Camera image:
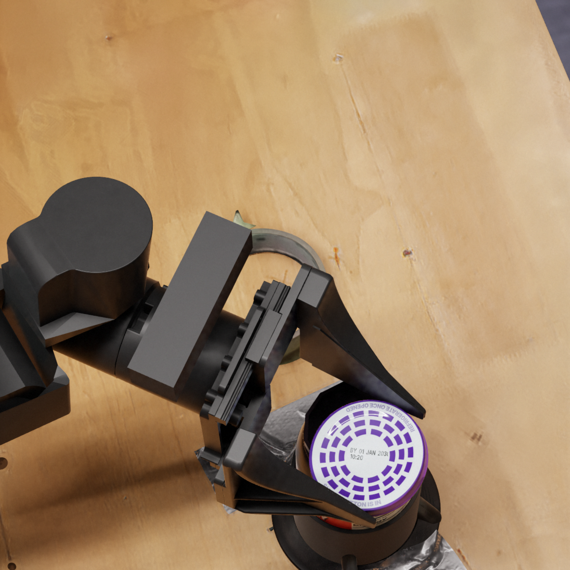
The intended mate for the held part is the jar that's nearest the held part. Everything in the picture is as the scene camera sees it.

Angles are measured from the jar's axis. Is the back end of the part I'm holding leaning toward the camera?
Yes.

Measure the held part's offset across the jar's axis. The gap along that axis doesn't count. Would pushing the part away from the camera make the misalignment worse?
No

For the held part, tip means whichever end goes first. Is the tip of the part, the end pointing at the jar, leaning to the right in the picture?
Yes

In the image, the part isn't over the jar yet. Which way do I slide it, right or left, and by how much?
Left, 7 mm
